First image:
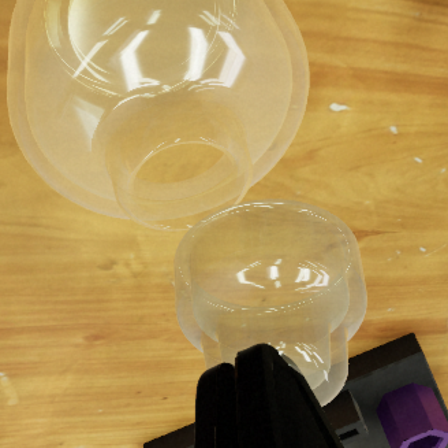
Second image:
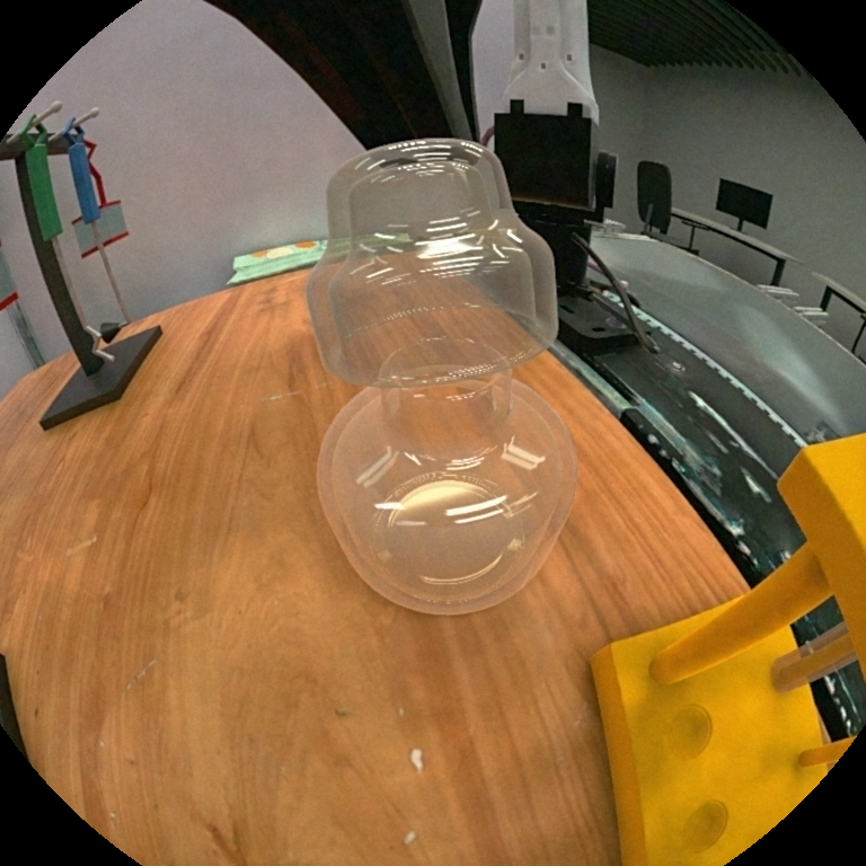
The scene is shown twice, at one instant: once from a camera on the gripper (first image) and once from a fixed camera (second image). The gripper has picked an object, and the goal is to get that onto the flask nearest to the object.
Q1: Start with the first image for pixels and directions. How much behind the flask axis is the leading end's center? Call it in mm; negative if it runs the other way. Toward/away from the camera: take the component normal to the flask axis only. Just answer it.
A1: +11.8

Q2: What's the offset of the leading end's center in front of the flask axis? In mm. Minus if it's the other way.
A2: -11.8

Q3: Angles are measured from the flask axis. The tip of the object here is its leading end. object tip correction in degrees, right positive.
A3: -11

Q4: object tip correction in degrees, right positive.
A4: -11
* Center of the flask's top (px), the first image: [186, 187]
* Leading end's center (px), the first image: [266, 258]
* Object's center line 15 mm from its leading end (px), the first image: [272, 320]
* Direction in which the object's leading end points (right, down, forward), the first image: [-0.01, -0.66, 0.75]
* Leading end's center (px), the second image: [438, 336]
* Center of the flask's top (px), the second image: [445, 363]
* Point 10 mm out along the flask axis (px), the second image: [444, 323]
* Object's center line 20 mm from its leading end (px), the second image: [419, 216]
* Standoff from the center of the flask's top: 15.4 mm
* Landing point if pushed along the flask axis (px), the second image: [440, 408]
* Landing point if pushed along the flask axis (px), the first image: [248, 206]

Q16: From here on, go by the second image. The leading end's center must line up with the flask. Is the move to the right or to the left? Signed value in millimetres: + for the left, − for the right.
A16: -1.2

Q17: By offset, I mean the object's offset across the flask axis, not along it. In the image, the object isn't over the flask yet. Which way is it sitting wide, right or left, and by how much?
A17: Left, 1.2 mm
